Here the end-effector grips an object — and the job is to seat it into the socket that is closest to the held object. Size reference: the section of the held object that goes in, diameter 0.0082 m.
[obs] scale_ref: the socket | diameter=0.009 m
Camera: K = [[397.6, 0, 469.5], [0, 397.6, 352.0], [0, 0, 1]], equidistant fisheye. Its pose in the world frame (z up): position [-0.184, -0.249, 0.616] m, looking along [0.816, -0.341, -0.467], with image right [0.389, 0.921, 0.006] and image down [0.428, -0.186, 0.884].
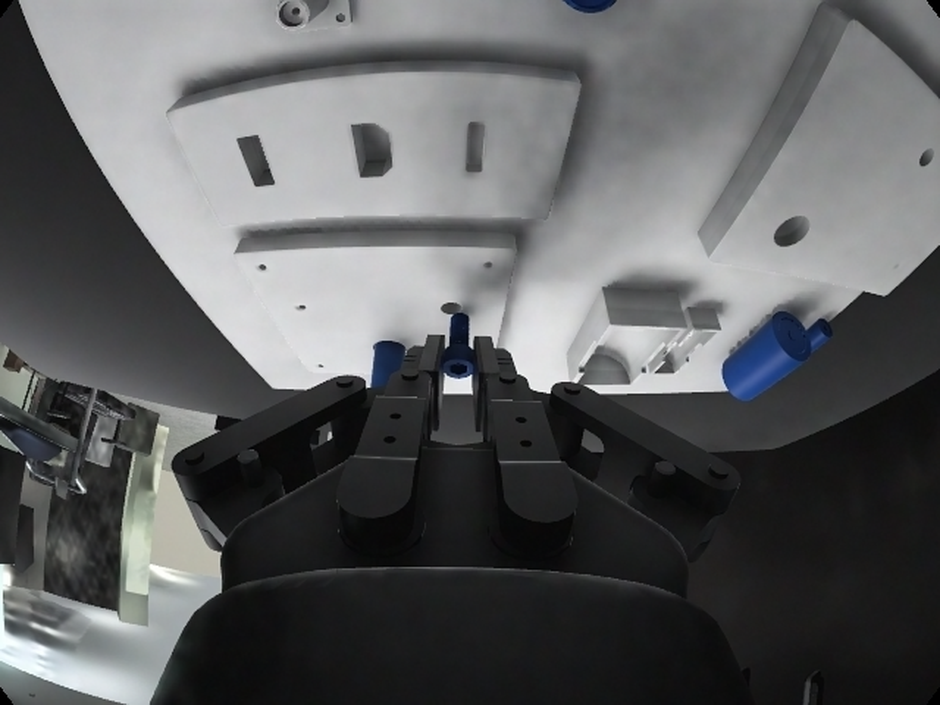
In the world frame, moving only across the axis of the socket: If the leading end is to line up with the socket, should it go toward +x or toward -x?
-x
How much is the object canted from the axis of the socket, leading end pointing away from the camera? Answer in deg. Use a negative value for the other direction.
13
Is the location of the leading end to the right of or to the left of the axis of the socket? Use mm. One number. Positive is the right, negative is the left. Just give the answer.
3.8
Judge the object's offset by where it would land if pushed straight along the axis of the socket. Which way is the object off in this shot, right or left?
It's off to the right.
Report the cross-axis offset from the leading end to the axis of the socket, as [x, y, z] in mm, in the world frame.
[-5.3, -1.7, 0.0]
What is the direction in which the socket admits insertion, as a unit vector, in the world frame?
[0.00, 0.00, -1.00]
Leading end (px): [459, 318]
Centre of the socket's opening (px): [451, 308]
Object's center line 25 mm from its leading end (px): [458, 362]
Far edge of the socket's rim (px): [451, 314]
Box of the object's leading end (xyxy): [450, 311, 469, 325]
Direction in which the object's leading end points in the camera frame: [0.00, -0.76, 0.65]
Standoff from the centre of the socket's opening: 2.4 mm
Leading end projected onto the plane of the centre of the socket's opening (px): [459, 314]
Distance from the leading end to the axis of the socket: 5.5 mm
